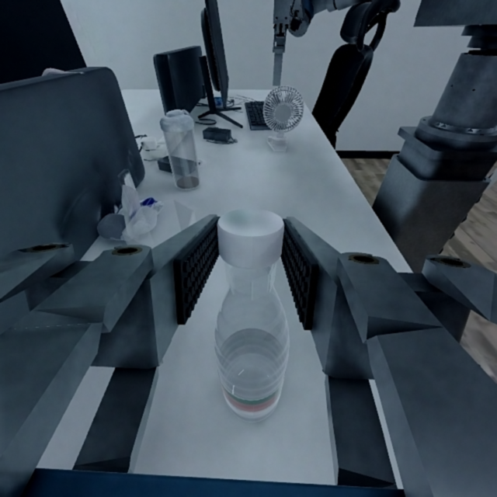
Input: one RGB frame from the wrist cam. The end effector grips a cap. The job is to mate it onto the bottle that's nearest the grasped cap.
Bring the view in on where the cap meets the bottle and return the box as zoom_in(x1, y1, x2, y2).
zoom_in(200, 210, 300, 310)
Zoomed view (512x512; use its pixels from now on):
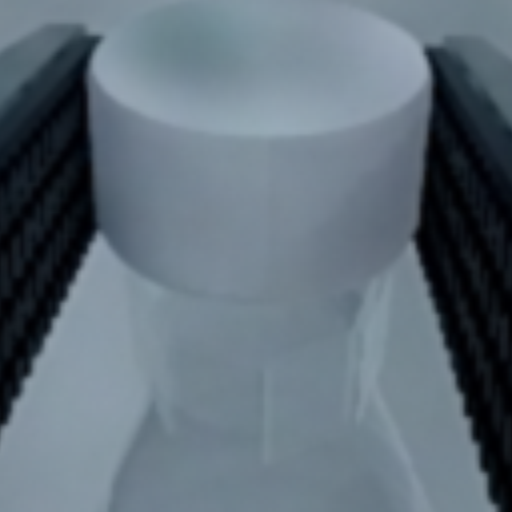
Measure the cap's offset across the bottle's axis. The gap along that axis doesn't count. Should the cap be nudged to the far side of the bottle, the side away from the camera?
No
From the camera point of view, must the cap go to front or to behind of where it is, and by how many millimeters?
To front, 3.0 mm
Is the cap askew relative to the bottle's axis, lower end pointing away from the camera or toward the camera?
toward
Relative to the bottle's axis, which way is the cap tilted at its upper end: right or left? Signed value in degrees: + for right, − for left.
+1
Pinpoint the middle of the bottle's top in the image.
[257, 268]
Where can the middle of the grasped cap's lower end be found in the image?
[256, 218]
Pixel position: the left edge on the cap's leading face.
[98, 216]
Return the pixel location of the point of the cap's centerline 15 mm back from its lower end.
[259, 89]
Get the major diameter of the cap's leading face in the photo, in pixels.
318 px
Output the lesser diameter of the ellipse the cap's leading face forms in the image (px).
168 px
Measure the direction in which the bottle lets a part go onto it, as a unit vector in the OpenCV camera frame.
[0.00, 0.74, 0.67]
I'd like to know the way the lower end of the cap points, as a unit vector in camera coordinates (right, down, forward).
[-0.02, 0.86, 0.52]
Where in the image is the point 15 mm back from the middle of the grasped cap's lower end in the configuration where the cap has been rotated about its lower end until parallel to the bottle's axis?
[256, 105]
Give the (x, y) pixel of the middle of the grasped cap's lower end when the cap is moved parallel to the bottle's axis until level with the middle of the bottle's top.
[256, 248]
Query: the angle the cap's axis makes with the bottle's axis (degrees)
11 degrees
